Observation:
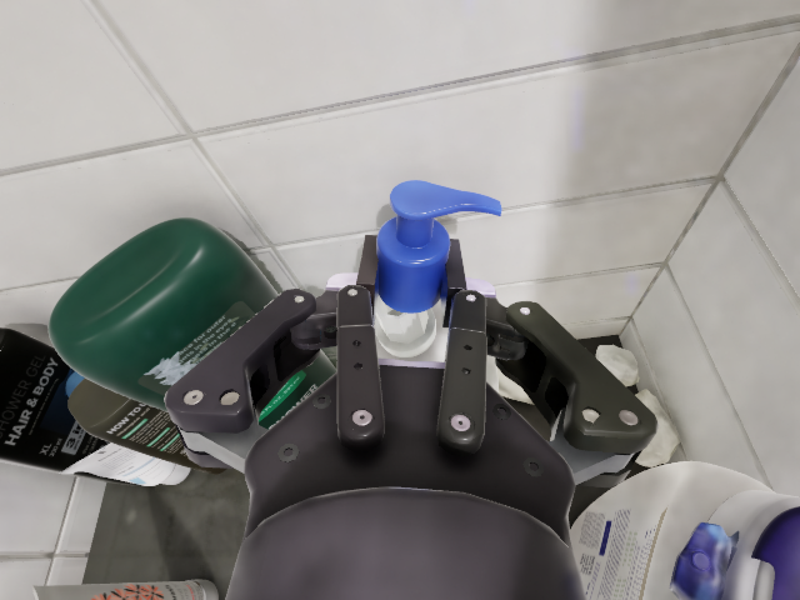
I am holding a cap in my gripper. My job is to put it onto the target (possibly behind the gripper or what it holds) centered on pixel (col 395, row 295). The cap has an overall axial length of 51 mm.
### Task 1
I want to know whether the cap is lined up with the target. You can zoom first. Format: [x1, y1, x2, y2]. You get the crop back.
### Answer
[300, 150, 520, 370]
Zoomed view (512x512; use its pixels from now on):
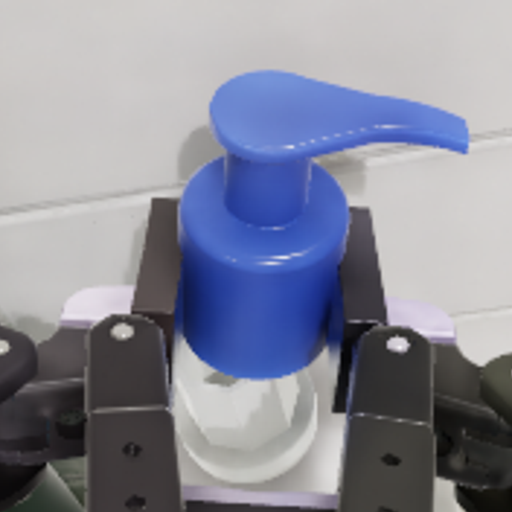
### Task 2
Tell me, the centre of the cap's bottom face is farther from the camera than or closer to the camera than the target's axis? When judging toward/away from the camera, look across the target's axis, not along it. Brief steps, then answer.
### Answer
Leading end at (255, 318), target at (221, 338)
Gap along the axis ≈ 7.2 mm
Pushed straight on, it lands at (261, 336)
Its miss has a component of 9.7 px closer to the camera
Scale that way ≈ 4.25 px/mm
Offset = 9.7 / 4.25 = 2.3 mm
Final answer: closer
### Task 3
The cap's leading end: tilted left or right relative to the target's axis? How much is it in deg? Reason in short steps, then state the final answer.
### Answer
Leading end at (255, 318)
50 mm back along its center line: (272, 113)
If it were straight, that would be at (207, 151)
The difference has a component of 74.2 px right
At about 6.47 px/mm, that's 74.2 / 6.47 = 11.5 mm
Its upper end leans asin(11.5 / 50) = 13° that way, so its leading end points left
Final answer: left, 13°
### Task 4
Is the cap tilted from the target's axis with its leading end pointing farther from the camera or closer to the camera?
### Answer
closer
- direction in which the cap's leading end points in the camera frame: [-0.03, 0.62, 0.79]
